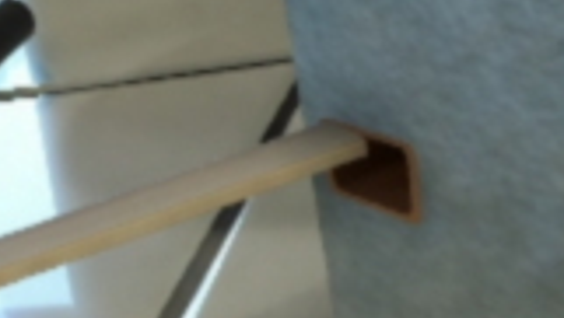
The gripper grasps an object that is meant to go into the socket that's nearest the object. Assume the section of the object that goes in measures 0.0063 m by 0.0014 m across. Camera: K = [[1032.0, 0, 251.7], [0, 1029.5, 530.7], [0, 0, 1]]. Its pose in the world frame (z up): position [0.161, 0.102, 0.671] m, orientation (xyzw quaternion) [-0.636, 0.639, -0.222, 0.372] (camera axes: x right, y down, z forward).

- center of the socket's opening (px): (368, 170)
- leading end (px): (347, 137)
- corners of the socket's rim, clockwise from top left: (325, 124), (406, 149), (413, 218), (335, 187)
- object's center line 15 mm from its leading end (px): (168, 200)
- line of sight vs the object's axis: 67.7 degrees
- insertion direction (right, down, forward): [0.83, -0.47, 0.31]
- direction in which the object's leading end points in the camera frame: [0.91, -0.39, 0.18]
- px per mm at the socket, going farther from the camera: 7.0
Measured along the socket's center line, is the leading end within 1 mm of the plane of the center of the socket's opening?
yes
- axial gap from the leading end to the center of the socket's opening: 0.5 mm
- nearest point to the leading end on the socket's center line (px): (363, 172)
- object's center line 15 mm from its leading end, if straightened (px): (182, 208)
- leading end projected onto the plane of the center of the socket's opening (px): (353, 134)
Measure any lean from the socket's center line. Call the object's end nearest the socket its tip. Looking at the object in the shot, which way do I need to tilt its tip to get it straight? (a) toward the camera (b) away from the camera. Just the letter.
b
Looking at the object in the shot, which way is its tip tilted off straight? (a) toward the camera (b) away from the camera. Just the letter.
a
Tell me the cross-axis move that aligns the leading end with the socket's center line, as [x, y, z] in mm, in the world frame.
[-1.2, -0.9, -2.5]
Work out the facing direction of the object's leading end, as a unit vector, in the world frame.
[0.46, -0.89, 0.01]
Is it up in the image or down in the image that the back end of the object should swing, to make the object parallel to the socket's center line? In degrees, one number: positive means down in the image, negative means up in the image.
3.6
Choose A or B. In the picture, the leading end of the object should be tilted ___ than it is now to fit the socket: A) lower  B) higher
B
